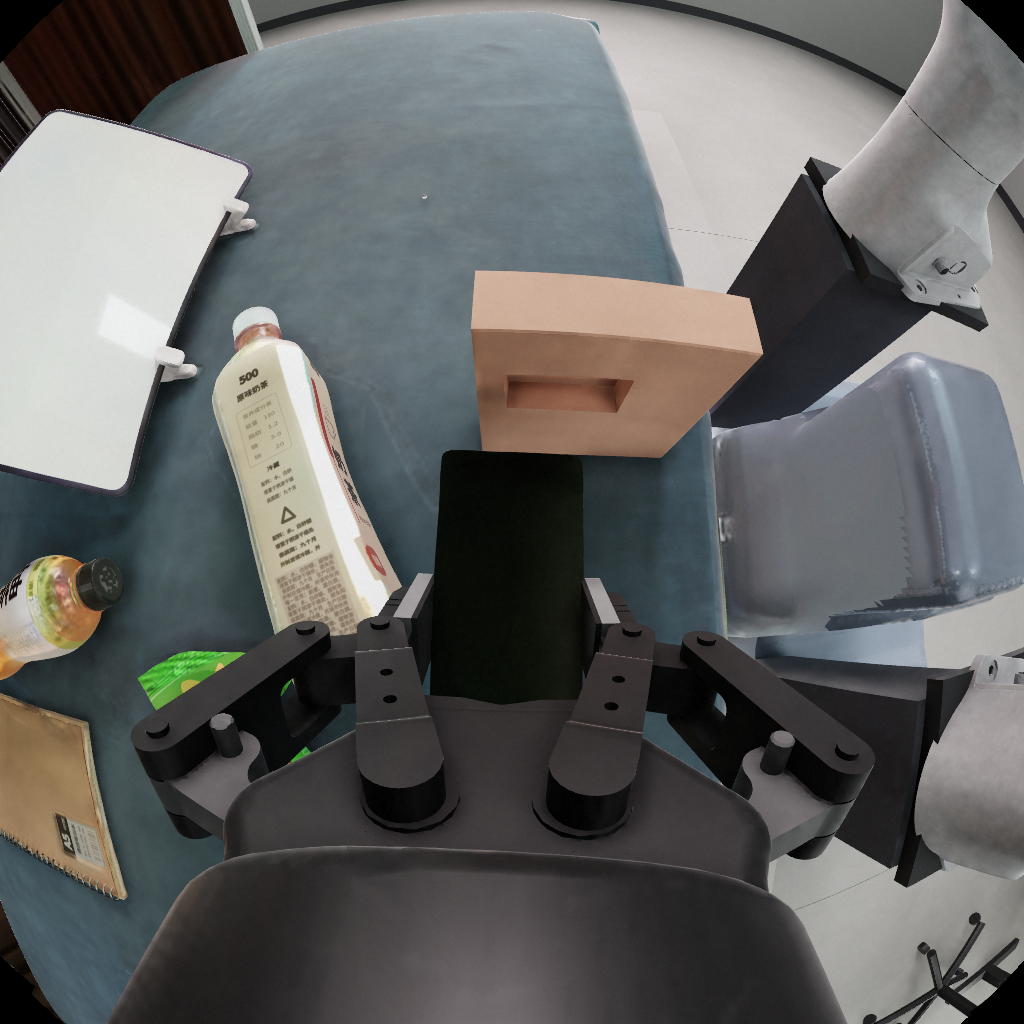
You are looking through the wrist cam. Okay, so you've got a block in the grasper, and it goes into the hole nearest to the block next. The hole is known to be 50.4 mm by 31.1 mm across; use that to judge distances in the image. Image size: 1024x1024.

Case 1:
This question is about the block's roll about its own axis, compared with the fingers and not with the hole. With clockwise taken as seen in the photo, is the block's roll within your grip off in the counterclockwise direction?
No

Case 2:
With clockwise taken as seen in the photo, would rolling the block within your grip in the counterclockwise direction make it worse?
No

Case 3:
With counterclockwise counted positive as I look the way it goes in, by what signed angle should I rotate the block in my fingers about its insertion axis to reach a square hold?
5°

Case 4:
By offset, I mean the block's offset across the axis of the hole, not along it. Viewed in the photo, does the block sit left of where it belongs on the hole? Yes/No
Yes

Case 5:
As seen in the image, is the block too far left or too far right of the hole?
Too far left

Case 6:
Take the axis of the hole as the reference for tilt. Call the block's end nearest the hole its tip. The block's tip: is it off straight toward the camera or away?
Away, by 2°.

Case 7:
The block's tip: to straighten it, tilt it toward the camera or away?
Toward, by 2°.

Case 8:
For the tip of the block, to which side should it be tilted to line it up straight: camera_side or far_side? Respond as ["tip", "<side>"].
["tip", "camera_side"]

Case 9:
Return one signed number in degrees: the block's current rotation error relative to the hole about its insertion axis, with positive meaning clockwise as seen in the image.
3

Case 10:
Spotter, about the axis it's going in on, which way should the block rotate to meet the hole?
Counterclockwise

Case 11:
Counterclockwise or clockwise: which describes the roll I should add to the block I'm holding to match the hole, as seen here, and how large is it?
Counterclockwise, 3°.

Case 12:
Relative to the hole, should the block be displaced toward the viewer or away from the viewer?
Away from the viewer

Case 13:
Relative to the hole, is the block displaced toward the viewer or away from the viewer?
Toward the viewer

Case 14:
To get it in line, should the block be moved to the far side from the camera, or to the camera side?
To the far side from the camera, 8 mm.
